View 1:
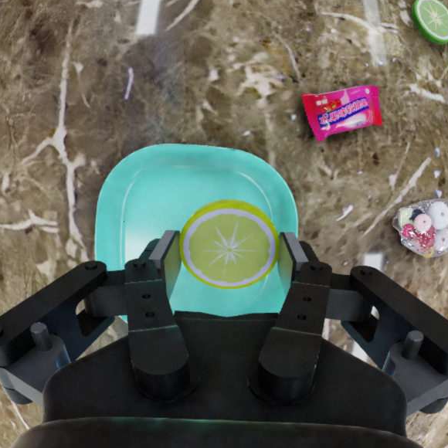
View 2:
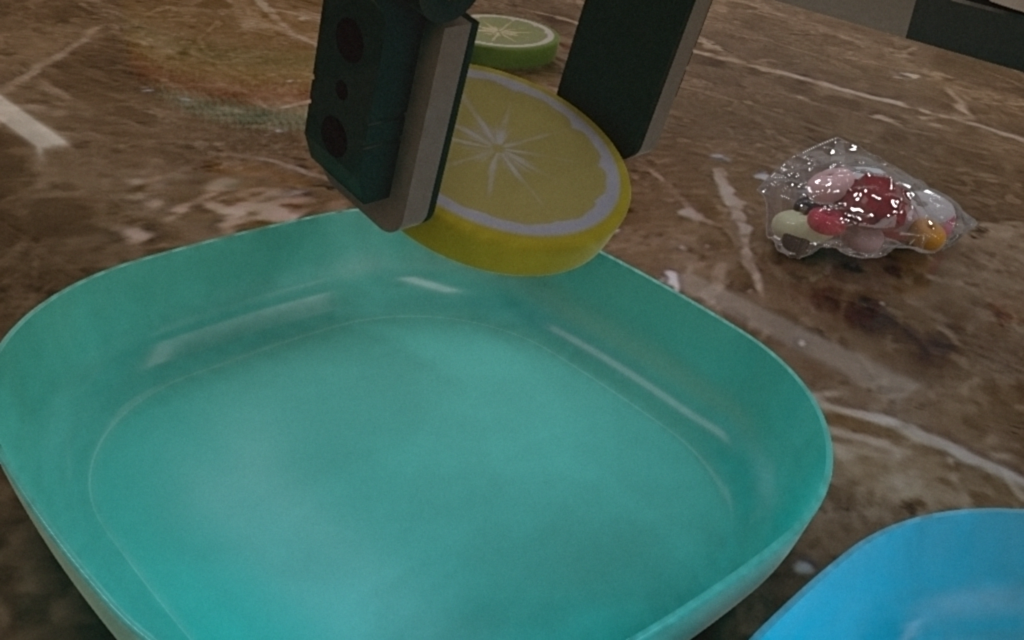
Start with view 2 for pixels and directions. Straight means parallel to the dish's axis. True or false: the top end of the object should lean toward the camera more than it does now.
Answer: False
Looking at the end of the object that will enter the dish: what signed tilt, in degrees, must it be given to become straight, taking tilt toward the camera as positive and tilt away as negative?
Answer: 14°
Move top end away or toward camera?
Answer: away
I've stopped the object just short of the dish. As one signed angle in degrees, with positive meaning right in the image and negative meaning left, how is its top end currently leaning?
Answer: 13°
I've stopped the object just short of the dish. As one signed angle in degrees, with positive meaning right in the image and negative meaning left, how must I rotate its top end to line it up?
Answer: -13°
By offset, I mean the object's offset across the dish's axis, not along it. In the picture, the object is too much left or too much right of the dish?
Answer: Too much right
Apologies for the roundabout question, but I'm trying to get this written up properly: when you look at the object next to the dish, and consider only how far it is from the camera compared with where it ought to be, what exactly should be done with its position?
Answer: Move it closer to the camera
